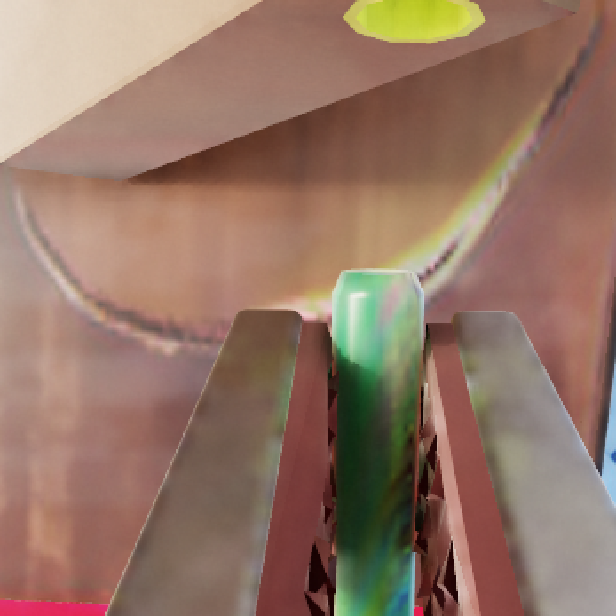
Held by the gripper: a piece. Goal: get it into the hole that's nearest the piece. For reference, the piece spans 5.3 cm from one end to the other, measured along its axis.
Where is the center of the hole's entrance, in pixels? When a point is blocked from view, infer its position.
(414, 19)
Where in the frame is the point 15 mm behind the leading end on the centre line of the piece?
(375, 462)
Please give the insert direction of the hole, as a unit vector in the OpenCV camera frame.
[0.03, -0.99, -0.14]
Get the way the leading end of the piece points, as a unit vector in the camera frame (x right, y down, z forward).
[0.01, -0.96, -0.29]
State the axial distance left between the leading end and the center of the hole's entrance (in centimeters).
1.9
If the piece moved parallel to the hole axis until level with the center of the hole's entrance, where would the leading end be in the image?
(386, 7)
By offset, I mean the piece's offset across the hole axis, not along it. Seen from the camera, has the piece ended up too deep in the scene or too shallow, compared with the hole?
Too shallow
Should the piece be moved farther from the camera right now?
Yes
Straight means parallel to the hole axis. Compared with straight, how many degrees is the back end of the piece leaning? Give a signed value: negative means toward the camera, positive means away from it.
+9°
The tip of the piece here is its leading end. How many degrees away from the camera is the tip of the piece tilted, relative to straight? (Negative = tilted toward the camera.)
-9°
